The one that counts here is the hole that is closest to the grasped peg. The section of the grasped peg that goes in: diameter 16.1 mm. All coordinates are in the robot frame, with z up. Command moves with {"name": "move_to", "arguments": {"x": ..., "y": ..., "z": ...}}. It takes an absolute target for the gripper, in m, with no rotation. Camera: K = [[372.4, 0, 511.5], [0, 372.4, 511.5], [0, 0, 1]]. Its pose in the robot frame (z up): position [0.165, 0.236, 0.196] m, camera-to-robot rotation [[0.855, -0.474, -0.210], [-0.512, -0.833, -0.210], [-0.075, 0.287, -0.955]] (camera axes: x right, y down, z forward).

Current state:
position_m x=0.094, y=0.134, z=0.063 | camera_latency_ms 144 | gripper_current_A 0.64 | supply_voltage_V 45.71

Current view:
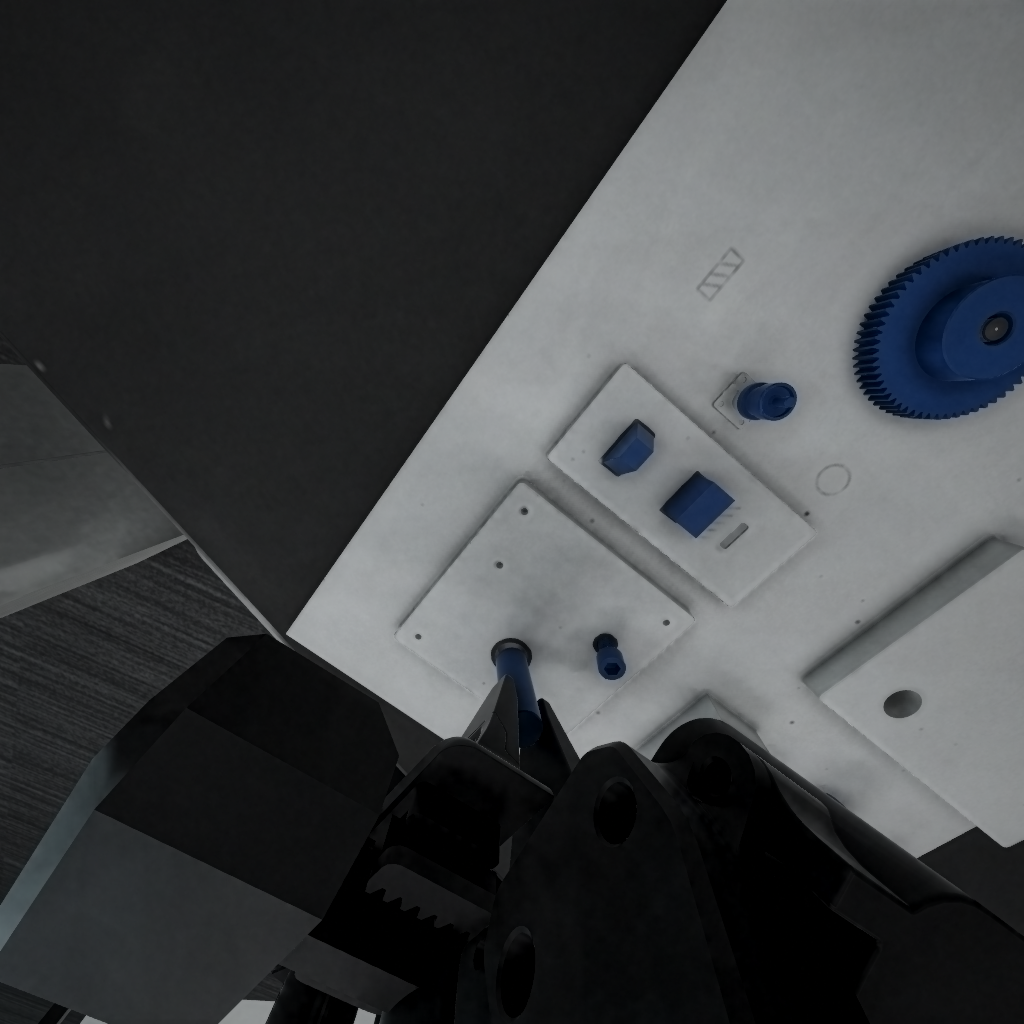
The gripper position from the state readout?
x=0.094, y=0.134, z=0.063
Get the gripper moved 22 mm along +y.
{"name": "move_to", "arguments": {"x": 0.094, "y": 0.156, "z": 0.063}}
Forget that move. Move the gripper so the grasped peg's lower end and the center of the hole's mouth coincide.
{"name": "move_to", "arguments": {"x": 0.094, "y": 0.134, "z": 0.059}}
